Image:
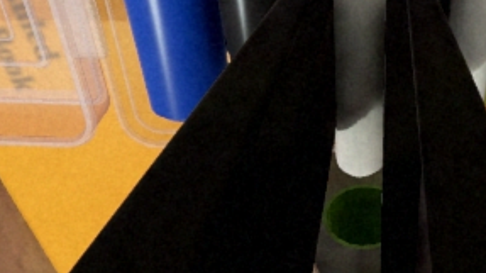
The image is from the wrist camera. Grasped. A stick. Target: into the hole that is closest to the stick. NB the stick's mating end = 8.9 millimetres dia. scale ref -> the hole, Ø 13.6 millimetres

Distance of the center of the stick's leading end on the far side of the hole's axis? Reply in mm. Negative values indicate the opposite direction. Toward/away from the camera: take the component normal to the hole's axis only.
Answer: 0.4

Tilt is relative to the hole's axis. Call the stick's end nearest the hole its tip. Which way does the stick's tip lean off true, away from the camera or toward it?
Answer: Toward

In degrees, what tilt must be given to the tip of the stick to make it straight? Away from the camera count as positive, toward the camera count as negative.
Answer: +4°

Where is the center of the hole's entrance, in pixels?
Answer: (364, 214)

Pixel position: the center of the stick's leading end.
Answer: (361, 164)

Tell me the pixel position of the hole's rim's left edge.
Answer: (326, 215)

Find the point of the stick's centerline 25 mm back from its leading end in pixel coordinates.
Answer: (360, 28)

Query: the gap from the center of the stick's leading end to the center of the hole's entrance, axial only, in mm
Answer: 11.1 mm

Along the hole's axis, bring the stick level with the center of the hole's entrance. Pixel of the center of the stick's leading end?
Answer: (361, 212)

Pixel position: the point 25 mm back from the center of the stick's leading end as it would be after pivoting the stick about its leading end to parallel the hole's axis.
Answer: (360, 32)
